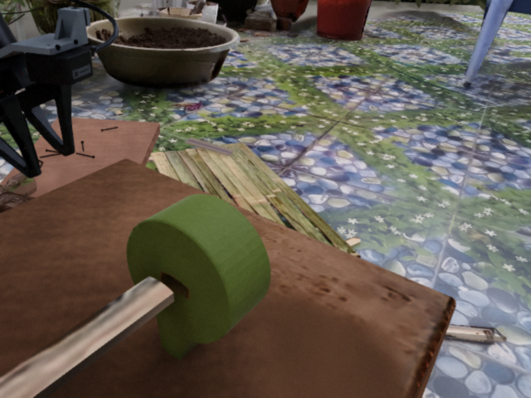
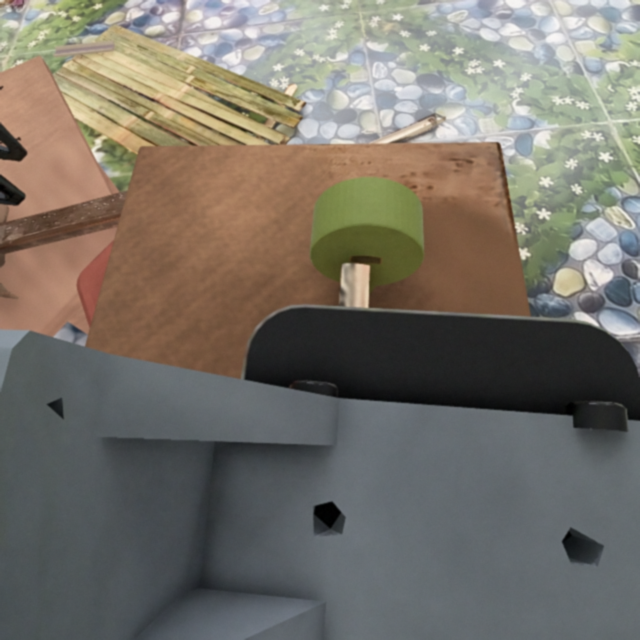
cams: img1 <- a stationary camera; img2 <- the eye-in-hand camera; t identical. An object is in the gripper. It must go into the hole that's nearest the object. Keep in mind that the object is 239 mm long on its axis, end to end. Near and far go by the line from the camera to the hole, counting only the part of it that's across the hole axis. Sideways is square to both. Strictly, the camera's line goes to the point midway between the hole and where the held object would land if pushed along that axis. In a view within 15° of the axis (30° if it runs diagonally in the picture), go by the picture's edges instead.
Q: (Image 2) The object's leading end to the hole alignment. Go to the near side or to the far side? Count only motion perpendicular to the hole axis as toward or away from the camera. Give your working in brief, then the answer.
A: Image 2: leading end at [355, 266], hole at [366, 259]
Image 1: leading end at [161, 287], hole at [174, 284]
Let g be the gap along the axis, d the offset away from image 2's camera, and s the offset to the right in image 2
s ≈ -4.5 mm
In image 2 it looks 3.2 mm out along the axis: 0.84 g + 0.54 d + 0.01 s = 3.2
In image 1 it looks -2.0 mm across the axis (down is positive): 0.63 d + 0.78 s = -2.0
Solving: g = 2.3 mm, d = 2.4 mm
Answer: Near side

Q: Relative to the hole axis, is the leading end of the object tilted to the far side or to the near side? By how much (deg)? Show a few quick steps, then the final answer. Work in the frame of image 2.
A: Leading end at [355, 266]
10 mm back along its center line: [354, 285]
If it were straight, that would be at [354, 285]
The difference has a component of 0.1 px to the far side
At about 1.09 px/mm, that's 0.1 / 1.09 = 0.1 mm
Its tail end leans asin(0.1 / 10) = 1° that way, so its leading end points to the near side
Answer: 1° to the near side

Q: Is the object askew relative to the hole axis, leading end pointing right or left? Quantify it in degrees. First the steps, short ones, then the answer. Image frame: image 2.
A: Leading end at [355, 266]
10 mm back along its center line: [354, 285]
If it were straight, that would be at [354, 285]
The difference has a component of 0.1 px left
At about 2.27 px/mm, that's 0.1 / 2.27 = 0.0 mm
Its tail end leans asin(0.0 / 10) = 0° that way
Answer: 0°
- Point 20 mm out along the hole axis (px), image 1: [132, 315]
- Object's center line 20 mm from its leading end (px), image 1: [117, 318]
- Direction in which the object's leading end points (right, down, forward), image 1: [0.57, -0.38, 0.73]
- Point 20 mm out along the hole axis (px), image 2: [364, 299]
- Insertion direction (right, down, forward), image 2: [0.07, -0.91, 0.41]
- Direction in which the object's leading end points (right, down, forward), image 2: [0.07, -0.91, 0.40]
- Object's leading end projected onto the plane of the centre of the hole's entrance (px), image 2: [355, 261]
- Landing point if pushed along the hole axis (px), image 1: [165, 284]
